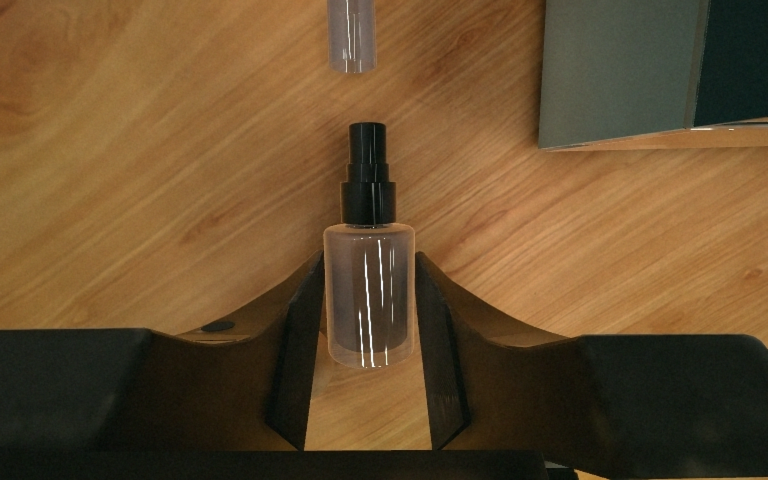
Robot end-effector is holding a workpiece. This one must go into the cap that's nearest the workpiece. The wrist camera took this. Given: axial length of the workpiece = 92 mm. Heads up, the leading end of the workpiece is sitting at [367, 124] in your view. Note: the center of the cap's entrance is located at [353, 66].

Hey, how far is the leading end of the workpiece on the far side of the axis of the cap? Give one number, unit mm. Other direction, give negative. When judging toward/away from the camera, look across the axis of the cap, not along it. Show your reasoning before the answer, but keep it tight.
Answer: Leading end at [367, 124], cap at [353, 66]
Gap along the axis ≈ 24.2 mm
Pushed straight in, it lands at [365, 56]
Its miss has a component of 10.1 px closer to the camera
Scale that way ≈ 0.81 px/mm
Offset = 10.1 / 0.81 = 12.5 mm
Final answer: -12.5
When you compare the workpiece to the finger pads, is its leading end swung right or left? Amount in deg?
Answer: Left, 1°
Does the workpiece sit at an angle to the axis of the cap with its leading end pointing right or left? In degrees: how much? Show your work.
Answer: Leading end at [367, 124]
50 mm back along its center line: [369, 251]
If it were straight, that would be at [370, 251]
The difference has a component of 1.3 px left
At about 2.43 px/mm, that's 1.3 / 2.43 = 0.5 mm
Its tail end leans asin(0.5 / 50) = 1° that way, so its leading end points right
Final answer: Right, 1°
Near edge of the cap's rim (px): [352, 59]
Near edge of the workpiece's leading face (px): [367, 121]
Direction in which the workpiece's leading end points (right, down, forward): [-0.01, -0.99, -0.17]
